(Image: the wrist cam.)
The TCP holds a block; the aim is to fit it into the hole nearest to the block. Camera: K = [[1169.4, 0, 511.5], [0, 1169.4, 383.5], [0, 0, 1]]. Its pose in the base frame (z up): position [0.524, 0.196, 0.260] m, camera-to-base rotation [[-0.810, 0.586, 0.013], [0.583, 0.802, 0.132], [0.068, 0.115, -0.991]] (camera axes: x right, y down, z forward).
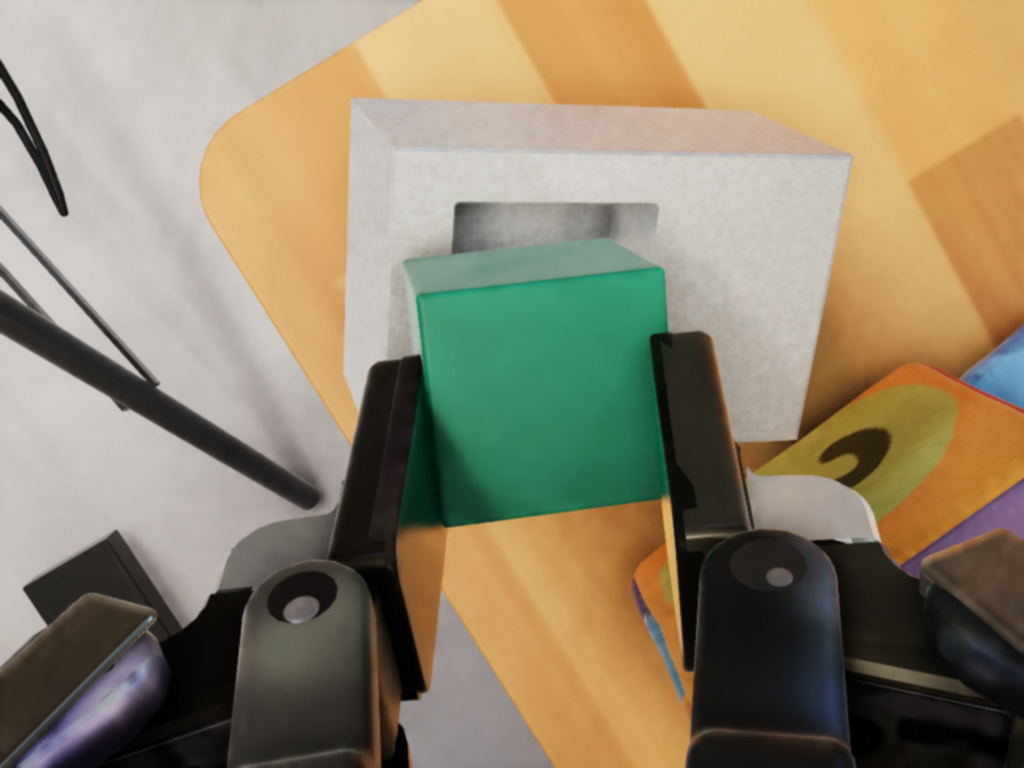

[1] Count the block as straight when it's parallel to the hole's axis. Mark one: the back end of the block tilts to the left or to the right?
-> left
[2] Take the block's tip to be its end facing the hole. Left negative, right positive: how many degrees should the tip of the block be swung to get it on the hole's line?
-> -8°
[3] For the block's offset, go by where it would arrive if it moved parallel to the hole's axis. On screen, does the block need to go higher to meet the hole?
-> Yes
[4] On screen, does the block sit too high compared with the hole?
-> No
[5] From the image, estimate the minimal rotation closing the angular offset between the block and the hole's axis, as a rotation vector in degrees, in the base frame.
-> [-13, -1, 0]
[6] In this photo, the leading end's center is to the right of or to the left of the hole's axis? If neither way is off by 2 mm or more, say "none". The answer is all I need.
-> left
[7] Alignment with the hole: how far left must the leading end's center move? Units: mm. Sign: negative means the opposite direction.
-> -7
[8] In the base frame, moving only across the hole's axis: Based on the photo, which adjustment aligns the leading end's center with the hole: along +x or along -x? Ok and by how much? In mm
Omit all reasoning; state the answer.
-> 8 mm -x
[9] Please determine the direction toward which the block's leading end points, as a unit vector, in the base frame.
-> [-0.02, -0.14, -0.99]
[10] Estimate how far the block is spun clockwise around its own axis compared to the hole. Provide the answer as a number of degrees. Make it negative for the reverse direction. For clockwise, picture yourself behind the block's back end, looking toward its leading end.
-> -8
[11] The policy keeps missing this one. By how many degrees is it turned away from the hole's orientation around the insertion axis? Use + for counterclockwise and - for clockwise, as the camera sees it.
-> 8°
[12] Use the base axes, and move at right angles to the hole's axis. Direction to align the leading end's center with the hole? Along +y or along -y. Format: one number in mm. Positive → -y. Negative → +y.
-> 0
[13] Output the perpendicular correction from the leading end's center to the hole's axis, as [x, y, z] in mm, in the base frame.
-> [-8.0, 0.1, 0.0]
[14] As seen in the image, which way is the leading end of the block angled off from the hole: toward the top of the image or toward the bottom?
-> bottom
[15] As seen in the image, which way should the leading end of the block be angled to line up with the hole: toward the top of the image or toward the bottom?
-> top
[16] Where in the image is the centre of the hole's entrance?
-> (550, 302)
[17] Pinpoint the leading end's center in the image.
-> (516, 348)
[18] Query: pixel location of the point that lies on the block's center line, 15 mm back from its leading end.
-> (532, 371)
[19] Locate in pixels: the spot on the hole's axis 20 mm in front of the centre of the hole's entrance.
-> (596, 354)
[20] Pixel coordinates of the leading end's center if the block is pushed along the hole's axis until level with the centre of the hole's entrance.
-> (505, 334)
